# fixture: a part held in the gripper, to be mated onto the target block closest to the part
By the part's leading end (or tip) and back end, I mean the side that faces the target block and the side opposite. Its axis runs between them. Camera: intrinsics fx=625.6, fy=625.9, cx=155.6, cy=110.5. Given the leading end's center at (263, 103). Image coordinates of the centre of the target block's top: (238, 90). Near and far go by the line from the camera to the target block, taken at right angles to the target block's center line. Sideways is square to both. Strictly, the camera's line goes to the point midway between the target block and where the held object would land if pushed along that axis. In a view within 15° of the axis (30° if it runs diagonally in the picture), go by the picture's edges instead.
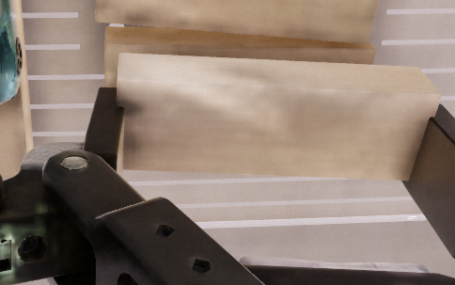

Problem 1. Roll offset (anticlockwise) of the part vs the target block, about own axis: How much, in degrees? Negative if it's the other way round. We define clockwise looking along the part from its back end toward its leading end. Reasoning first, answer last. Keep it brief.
Across its leading end, its midline runs from (117, 96) to (405, 109)
Matched to the target block, that would run from (117, 97) to (406, 108)
So it's rolled about 1° clockwise
So: -1
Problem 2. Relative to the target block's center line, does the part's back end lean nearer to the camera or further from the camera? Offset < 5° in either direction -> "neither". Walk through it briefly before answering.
If it were straight, the part would be seen about 29° from end-on
It's seen about 32° from end-on
Its back end leans 32 - 29 = 3° further from the camera, so its leading end points nearer to the camera
So: neither
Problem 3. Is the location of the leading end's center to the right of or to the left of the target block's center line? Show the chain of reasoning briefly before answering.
Leading end at (263, 103), target block at (238, 90)
Gap along the axis ≈ 15.2 mm
Pushed straight on, it lands at (252, 79)
Its miss has a component of 17.4 px to the right
Scale that way ≈ 3.6 px/mm
Offset = 17.4 / 3.6 = 4.8 mm
So: right
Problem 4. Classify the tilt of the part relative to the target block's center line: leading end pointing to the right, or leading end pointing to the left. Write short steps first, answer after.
Leading end at (263, 103)
10 mm back along its center line: (270, 123)
If it were straight, that would be at (271, 121)
The difference has a component of 2.1 px to the left
At about 4.14 px/mm, that's 2.1 / 4.14 = 0.5 mm
Its back end leans asin(0.5 / 10) = 3° that way, so its leading end points to the right
So: right
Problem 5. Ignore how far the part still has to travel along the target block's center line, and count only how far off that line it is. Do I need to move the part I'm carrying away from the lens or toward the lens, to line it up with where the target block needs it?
I need to move it away from the lens.
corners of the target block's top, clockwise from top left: (105, 43), (377, 51), (358, 132), (103, 127)
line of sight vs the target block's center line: 27°
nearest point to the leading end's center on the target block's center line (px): (247, 114)
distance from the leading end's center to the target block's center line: 5.0 mm
